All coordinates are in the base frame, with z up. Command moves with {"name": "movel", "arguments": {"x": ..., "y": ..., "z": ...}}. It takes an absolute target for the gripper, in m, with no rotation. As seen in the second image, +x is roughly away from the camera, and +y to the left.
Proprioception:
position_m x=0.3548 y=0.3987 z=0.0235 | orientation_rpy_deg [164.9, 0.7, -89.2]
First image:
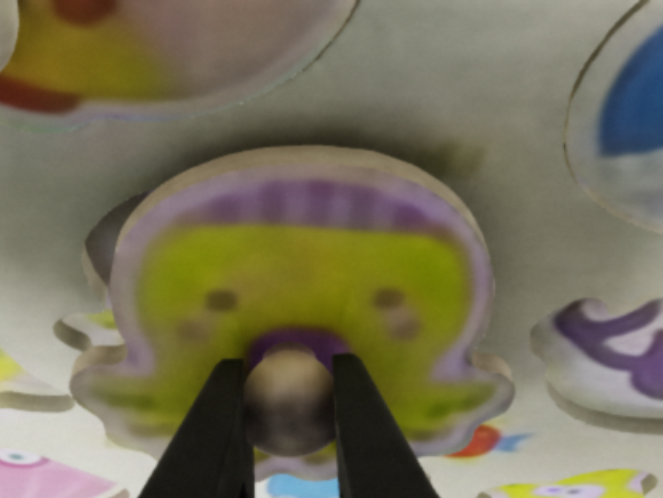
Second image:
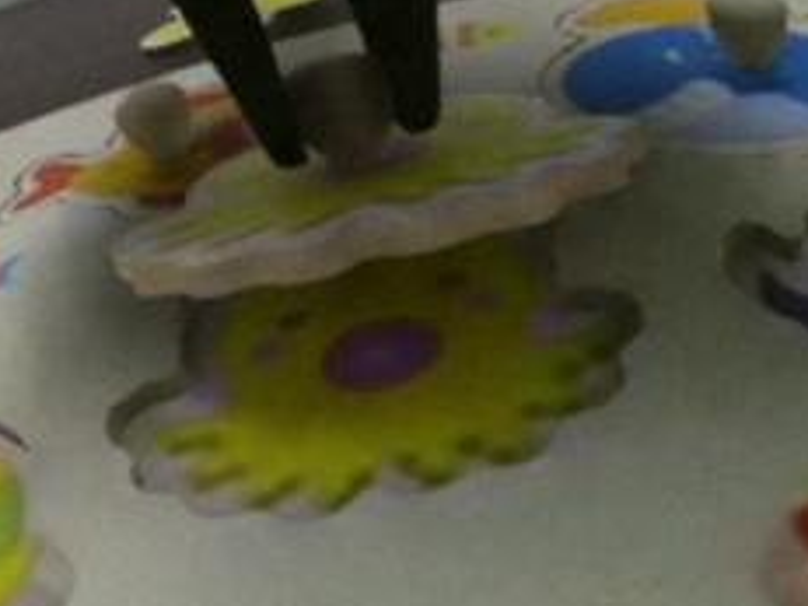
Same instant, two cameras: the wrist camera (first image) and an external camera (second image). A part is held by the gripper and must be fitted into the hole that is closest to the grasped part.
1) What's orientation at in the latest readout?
[164.9, 0.7, -89.2]

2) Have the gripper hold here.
{"name": "movel", "arguments": {"x": 0.3548, "y": 0.3987, "z": 0.0235}}
